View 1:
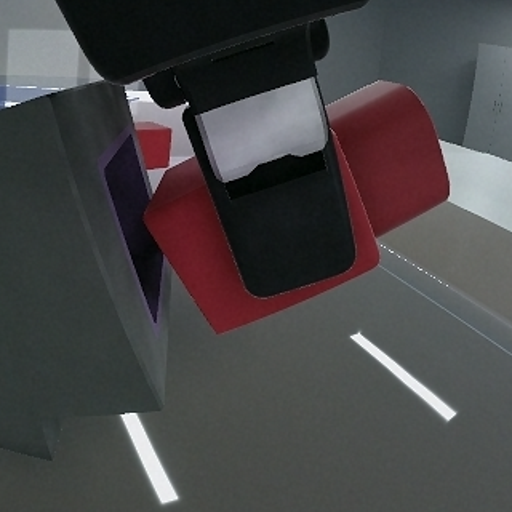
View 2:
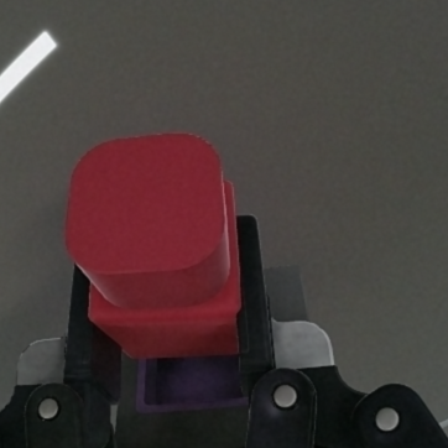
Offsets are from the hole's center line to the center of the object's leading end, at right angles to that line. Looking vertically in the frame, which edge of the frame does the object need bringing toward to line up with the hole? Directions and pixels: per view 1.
The top edge
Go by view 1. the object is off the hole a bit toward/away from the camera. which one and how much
away, 7.4 mm
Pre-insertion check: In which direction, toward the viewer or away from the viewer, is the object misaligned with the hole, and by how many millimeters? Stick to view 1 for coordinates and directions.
Away from the viewer, 7.4 mm
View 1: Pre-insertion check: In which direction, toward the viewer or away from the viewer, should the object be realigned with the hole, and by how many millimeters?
Toward the viewer, 7.4 mm
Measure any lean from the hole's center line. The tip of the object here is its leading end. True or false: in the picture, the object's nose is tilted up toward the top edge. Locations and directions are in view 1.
False
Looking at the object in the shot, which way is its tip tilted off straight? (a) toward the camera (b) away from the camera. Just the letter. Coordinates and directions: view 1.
b
